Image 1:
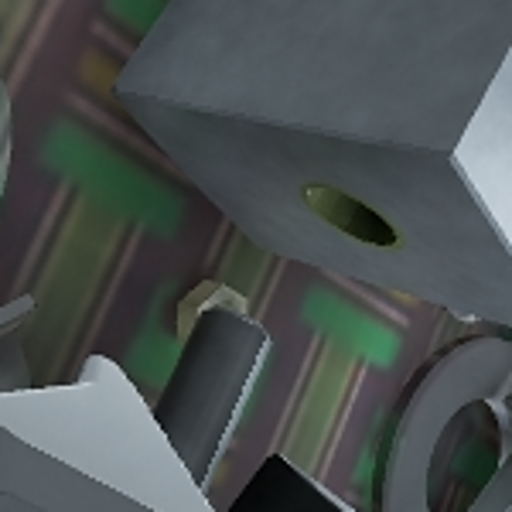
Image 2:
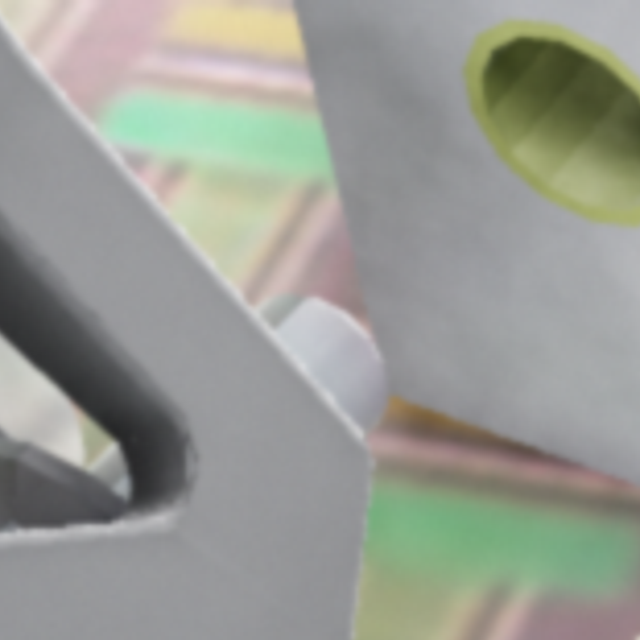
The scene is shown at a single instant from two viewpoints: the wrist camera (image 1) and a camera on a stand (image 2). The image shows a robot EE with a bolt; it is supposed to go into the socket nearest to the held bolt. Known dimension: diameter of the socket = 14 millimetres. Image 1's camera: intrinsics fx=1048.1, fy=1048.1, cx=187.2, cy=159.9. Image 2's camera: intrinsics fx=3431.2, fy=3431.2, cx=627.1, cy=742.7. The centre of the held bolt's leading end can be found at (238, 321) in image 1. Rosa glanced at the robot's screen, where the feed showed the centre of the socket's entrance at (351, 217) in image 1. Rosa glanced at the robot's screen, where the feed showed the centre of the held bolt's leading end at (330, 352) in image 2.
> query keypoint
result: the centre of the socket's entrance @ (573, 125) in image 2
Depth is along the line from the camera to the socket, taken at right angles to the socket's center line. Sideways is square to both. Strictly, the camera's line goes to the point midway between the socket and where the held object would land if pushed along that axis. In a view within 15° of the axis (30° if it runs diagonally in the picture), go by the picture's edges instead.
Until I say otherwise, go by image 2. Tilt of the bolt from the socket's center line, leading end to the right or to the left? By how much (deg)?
right, 4 deg
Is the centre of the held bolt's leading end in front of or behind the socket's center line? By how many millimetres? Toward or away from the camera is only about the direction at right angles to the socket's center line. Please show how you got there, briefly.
Image 2: leading end at (330, 352), socket at (573, 125)
Image 1: leading end at (238, 321), socket at (351, 217)
Let g be the gap along the axis, d the offset away from image 2's camera, and s the offset to the right in image 2
s ≈ -2.5 mm
In image 2 it looks 20.5 mm out along the axis: 0.8 g + 0.6 d = 20.5
In image 1 it looks -6.1 mm across the axis (right is positive): -1.0 d + 0.05 s = -6.1
Solving: g = 21.1 mm, d = 6.0 mm
Answer: behind, 6.0 mm
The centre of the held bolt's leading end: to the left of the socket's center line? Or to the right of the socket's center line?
left
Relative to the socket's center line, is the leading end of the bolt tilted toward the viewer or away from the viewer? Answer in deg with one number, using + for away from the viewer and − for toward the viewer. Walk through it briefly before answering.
Leading end at (330, 352)
10 mm back along its center line: (237, 445)
If it were straight, that would be at (240, 460)
The difference has a component of 8.6 px toward the viewer
At about 8.0 px/mm, that's 8.6 / 8.0 = 1.1 mm
Its tail end leans asin(1.1 / 10) = 6° that way, so its leading end points away from the viewer
Answer: 6
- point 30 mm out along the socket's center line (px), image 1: (244, 405)
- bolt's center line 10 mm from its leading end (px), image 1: (207, 389)
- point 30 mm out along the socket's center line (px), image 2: (313, 436)
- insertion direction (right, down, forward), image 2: [0.51, -0.71, 0.49]
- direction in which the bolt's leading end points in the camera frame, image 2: [0.51, -0.63, 0.59]
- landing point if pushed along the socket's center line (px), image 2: (509, 141)
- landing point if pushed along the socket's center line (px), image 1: (315, 191)
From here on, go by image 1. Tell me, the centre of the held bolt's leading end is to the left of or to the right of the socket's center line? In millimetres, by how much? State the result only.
left, 6.1 mm
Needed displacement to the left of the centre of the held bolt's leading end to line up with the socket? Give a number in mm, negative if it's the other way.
-6.1
